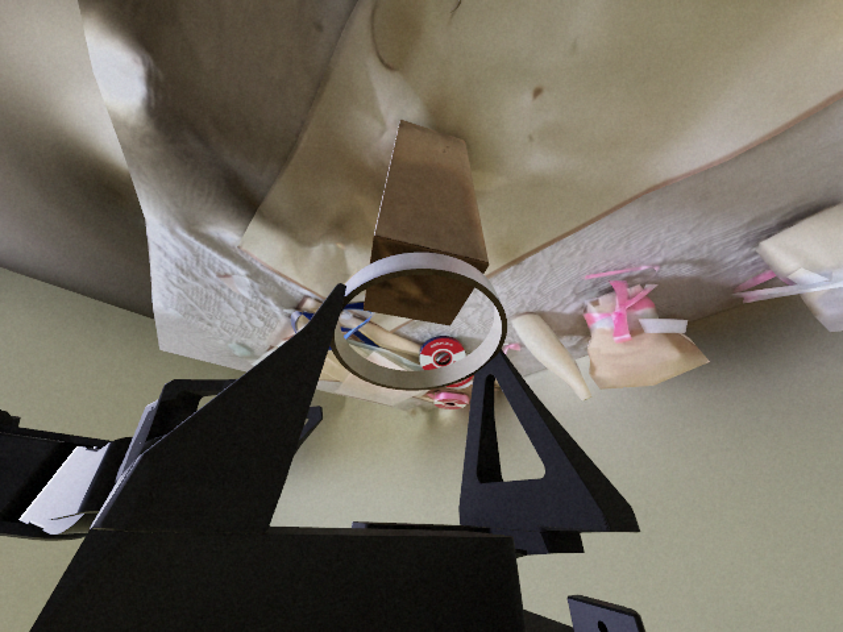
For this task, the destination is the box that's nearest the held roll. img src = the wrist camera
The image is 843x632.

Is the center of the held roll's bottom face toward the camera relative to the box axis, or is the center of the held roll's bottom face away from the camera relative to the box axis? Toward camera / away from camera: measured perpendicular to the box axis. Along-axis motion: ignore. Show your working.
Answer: Leading end at [418, 325], box at [419, 290]
Gap along the axis ≈ 34.1 mm
Pushed straight on, it lands at [420, 276]
Its miss has a component of 13.5 px toward the camera
Scale that way ≈ 1.18 px/mm
Offset = 13.5 / 1.18 = 11.4 mm
Answer: toward
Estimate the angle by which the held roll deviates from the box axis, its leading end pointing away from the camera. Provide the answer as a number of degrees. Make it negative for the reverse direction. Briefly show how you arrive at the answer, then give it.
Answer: Leading end at [418, 325]
10 mm back along its center line: [419, 341]
If it were straight, that would be at [417, 343]
The difference has a component of 2.0 px toward the camera
At about 1.1 px/mm, that's 2.0 / 1.1 = 1.8 mm
Its tail end leans asin(1.8 / 10) = 10° that way, so its leading end points away from the camera
Answer: 10
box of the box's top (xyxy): [362, 237, 490, 326]
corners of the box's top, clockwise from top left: [373, 237], [490, 264], [450, 326], [362, 310]
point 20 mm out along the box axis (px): [418, 316]
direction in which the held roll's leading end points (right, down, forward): [-0.06, -0.68, 0.73]
